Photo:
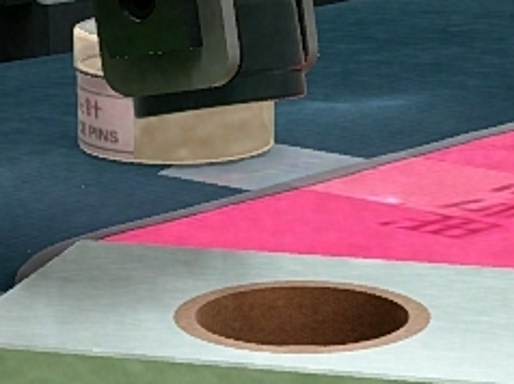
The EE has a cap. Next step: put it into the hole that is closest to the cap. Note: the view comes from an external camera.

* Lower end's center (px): (221,109)
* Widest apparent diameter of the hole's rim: 214 px
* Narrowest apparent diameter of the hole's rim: 61 px
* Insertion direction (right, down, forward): [0.00, 0.96, 0.28]
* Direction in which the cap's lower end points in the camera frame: [0.12, 0.99, 0.08]
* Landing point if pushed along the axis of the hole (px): (222,283)
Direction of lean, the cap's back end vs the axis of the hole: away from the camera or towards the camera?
Away
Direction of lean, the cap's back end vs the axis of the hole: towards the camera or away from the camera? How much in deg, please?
11.7° away
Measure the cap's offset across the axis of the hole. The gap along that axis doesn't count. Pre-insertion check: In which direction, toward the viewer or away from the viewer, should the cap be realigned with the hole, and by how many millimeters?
Toward the viewer, 19.5 mm
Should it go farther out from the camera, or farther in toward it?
Farther in toward the camera, 19.5 mm.
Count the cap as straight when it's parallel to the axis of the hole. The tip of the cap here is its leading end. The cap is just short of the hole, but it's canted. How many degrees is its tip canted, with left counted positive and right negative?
-7.0°
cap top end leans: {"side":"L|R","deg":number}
{"side":"L","deg":7.0}
